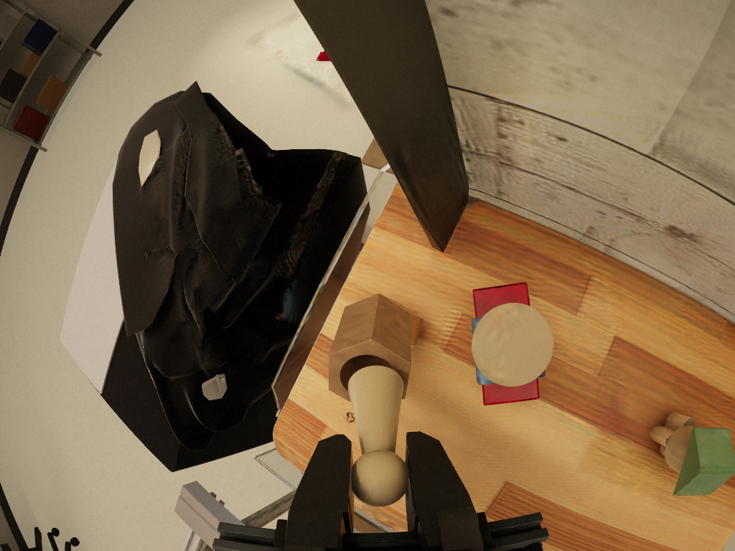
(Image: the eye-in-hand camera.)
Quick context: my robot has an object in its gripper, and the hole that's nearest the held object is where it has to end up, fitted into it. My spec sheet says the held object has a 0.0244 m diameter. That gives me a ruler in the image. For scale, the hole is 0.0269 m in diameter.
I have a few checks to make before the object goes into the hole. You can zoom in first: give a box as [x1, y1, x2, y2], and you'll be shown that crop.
[260, 291, 520, 551]
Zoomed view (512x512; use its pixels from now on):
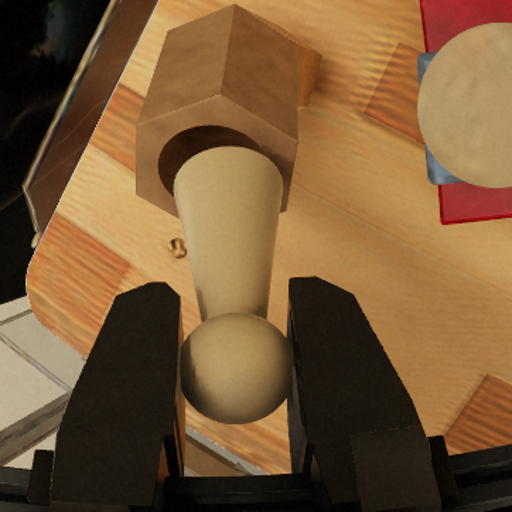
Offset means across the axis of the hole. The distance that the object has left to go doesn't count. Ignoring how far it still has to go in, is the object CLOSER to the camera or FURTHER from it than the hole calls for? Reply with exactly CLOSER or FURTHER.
CLOSER
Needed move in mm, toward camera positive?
-4.0 mm
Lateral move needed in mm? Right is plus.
-3.9 mm
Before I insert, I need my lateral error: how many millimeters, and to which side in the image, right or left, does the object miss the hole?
3.9 mm, right
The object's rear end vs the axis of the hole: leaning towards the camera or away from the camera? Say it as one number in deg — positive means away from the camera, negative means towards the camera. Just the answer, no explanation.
1
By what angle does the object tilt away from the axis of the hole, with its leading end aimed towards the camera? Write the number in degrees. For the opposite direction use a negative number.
1
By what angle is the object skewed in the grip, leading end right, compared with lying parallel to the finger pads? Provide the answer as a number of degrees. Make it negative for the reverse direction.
0
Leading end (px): (228, 187)
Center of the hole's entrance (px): (213, 171)
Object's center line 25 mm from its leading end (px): (231, 269)
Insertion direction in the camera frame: [0.09, -0.37, 0.93]
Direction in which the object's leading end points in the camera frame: [-0.01, -0.39, 0.92]
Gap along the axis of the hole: 10.3 mm
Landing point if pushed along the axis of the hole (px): (231, 160)
